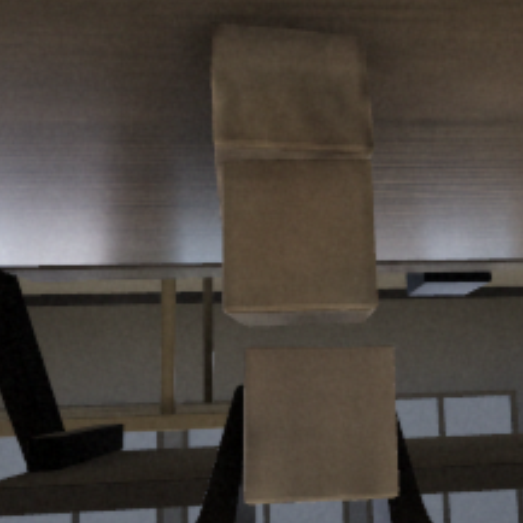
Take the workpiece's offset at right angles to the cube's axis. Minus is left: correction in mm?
-2.2 mm

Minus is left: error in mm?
2.2 mm
